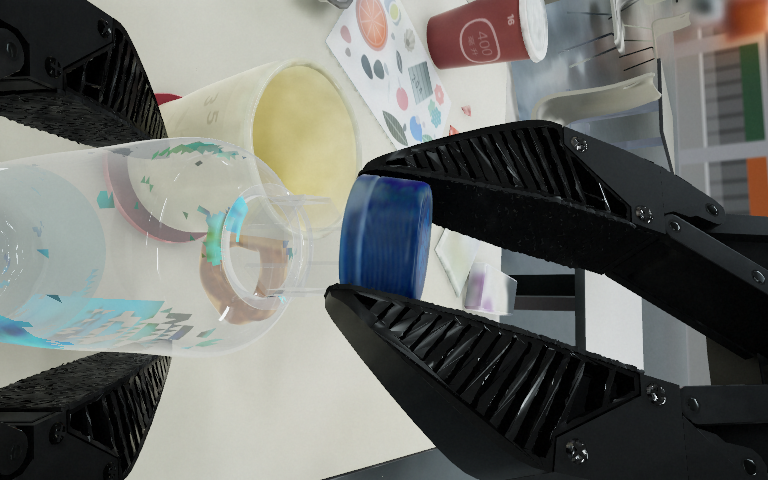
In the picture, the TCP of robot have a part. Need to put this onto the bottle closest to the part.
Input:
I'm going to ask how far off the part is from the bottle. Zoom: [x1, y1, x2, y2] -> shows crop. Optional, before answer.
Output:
[270, 100, 520, 350]
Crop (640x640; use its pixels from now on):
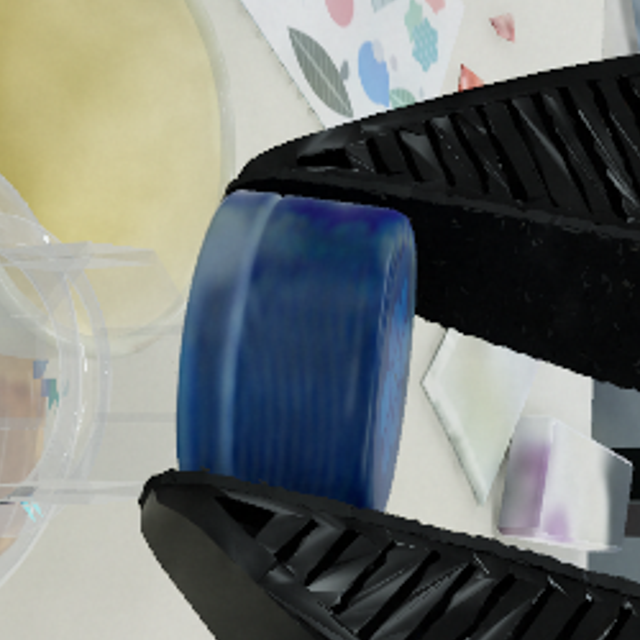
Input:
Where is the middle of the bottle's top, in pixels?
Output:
[123, 372]
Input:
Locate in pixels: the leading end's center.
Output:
[220, 356]
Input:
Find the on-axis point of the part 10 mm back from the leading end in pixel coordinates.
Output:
[325, 367]
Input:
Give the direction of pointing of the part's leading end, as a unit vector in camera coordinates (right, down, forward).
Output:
[-0.98, -0.11, 0.18]
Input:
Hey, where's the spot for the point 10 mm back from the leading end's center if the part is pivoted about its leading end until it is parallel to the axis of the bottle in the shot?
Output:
[311, 353]
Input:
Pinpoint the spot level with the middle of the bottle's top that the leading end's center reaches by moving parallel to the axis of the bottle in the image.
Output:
[154, 358]
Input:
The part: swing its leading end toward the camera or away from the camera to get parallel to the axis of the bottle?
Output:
away
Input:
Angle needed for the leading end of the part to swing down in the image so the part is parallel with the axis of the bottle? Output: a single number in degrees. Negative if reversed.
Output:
8
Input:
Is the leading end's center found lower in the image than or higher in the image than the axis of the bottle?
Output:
higher
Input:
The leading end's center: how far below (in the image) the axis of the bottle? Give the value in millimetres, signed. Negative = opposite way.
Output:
-1
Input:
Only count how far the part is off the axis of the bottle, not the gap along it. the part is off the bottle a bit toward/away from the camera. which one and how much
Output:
away, 5 mm
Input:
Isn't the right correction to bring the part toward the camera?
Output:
Yes
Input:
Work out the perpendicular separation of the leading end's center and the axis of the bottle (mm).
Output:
5
